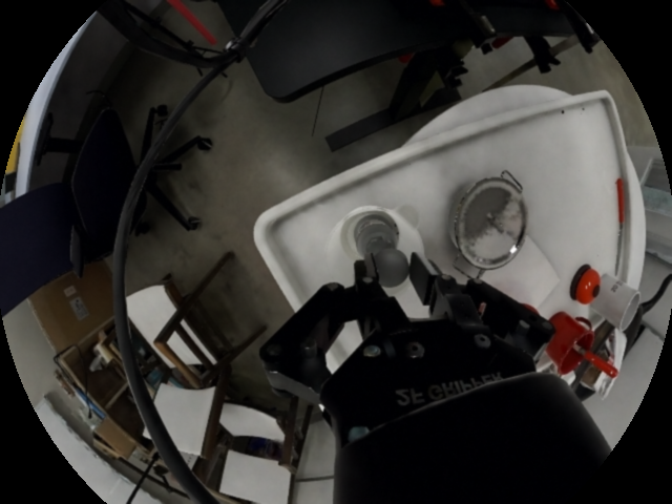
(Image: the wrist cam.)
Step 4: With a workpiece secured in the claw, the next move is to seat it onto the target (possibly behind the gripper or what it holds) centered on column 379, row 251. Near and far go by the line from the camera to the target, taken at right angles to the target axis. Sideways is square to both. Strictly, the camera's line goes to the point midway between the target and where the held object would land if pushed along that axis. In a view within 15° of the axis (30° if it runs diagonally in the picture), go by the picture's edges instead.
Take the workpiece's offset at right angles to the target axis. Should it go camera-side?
Yes.
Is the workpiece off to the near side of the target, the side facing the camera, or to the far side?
far
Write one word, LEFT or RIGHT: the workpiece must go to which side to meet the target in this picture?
LEFT
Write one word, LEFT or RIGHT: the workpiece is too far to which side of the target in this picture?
RIGHT
